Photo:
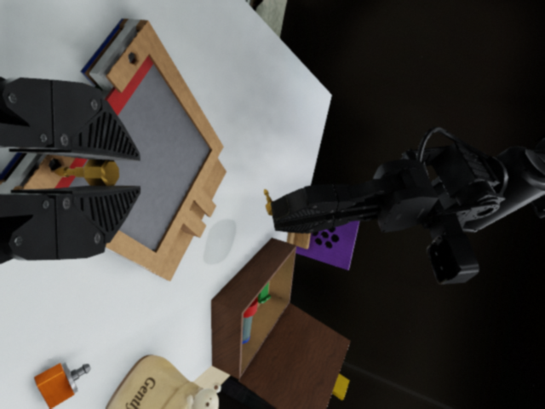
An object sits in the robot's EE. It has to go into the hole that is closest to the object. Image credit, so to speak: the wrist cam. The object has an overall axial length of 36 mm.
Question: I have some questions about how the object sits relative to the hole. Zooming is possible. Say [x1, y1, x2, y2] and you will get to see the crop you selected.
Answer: [10, 110, 110, 210]
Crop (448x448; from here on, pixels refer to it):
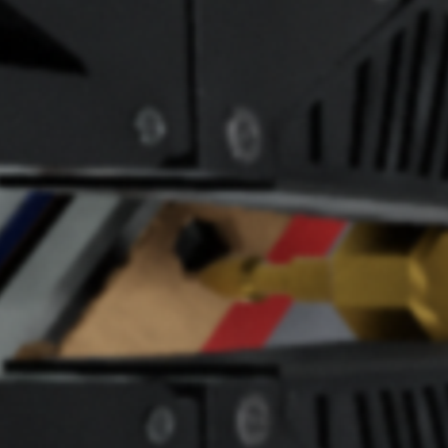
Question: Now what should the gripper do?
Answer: Tilt the object's tail end 14.4° toward the bottom of the picture and 9.7° nearer to the camera, pivoting on its leading end. Shift the object 4 mm toward the top of the picture and 1 mm further from the camera. Then push it straight in.
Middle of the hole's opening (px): [208, 248]
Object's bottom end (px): [204, 278]
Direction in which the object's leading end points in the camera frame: [-0.98, -0.03, 0.17]
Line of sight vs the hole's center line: 36.1°
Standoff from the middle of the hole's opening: 2 mm
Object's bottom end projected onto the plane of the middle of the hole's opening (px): [192, 274]
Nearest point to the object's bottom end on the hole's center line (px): [220, 251]
